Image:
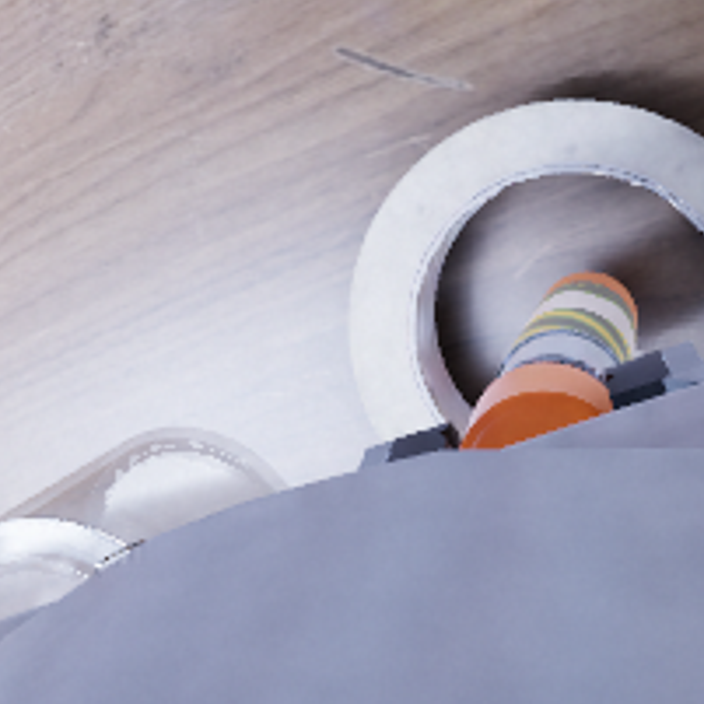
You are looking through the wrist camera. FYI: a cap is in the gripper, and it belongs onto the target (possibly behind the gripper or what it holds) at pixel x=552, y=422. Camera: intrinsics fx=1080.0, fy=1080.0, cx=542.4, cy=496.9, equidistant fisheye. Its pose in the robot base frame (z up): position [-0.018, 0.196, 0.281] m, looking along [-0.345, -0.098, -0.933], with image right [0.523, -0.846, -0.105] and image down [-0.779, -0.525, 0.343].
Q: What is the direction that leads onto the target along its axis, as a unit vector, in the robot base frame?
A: [0.00, 0.00, -1.00]

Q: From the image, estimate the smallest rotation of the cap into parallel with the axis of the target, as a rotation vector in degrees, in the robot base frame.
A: [-2, -5, 0]

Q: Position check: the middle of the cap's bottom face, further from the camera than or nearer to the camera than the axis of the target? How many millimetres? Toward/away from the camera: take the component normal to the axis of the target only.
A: 0 mm

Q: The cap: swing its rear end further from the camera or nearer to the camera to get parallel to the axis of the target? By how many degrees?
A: further, 4.2°

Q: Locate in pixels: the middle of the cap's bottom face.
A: (547, 439)

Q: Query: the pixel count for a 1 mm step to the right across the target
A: 5.6

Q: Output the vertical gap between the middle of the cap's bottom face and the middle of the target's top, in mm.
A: 10 mm

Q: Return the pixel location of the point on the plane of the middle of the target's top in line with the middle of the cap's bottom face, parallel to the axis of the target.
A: (553, 422)

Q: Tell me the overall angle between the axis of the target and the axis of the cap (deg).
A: 5.4°
